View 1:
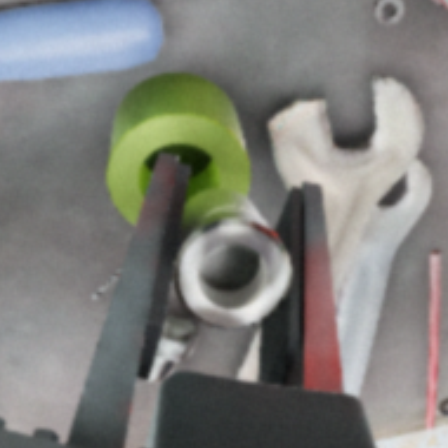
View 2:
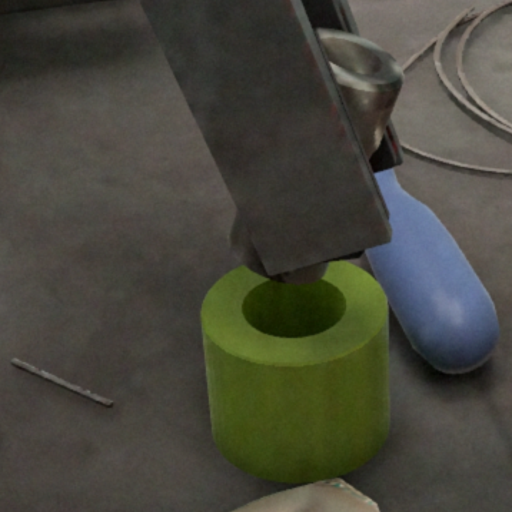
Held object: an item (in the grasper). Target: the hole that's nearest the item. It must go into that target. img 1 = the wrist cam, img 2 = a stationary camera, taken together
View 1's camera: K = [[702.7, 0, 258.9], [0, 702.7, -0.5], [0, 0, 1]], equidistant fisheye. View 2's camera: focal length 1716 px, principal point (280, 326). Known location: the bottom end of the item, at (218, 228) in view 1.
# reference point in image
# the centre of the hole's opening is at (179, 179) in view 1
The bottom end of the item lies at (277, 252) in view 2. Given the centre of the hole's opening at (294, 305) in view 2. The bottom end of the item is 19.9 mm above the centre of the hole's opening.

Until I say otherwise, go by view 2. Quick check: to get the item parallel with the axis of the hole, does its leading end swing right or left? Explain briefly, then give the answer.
Leading end at (277, 252)
30 mm back along its center line: (326, 122)
If it were straight, that would be at (269, 119)
The difference has a component of 57.3 px right
At about 5.42 px/mm, that's 57.3 / 5.42 = 10.6 mm
Its rear end leans asin(10.6 / 30) = 21° that way, so its leading end points left
Answer: Right
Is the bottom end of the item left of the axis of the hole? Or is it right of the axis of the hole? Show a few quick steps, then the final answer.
Leading end at (277, 252), hole at (294, 305)
Gap along the axis ≈ 19.9 mm
Pushed straight in, it lands at (282, 333)
Its miss has a component of 13.3 px left
Scale that way ≈ 4.91 px/mm
Offset = 13.3 / 4.91 = 2.7 mm
Answer: Left
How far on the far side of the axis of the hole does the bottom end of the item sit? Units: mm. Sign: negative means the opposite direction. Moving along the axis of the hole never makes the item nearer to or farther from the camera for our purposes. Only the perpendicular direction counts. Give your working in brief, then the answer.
View 2: leading end at (277, 252), hole at (294, 305)
View 1: leading end at (218, 228), hole at (179, 179)
Let g be the gap along the axis, d the offset away from view 2's camera, and s the offset to the right in view 2
s ≈ -2.7 mm
In view 2 it looks 10.5 mm out along the axis: 0.8 g + 0.59 d = 10.5
In view 1 it looks 8.9 mm across the axis (right is positive): -1.0 d + 0.09 s = 8.9
Solving: g = 19.9 mm, d = -9.1 mm
Answer: -9.1
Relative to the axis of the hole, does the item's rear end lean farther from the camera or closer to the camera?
Farther
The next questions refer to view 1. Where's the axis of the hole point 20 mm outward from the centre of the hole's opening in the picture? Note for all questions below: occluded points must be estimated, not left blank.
(181, 218)
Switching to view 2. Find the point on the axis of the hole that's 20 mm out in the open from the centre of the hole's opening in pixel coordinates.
(289, 225)
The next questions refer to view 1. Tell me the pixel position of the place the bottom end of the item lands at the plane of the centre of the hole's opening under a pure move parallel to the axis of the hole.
(213, 189)
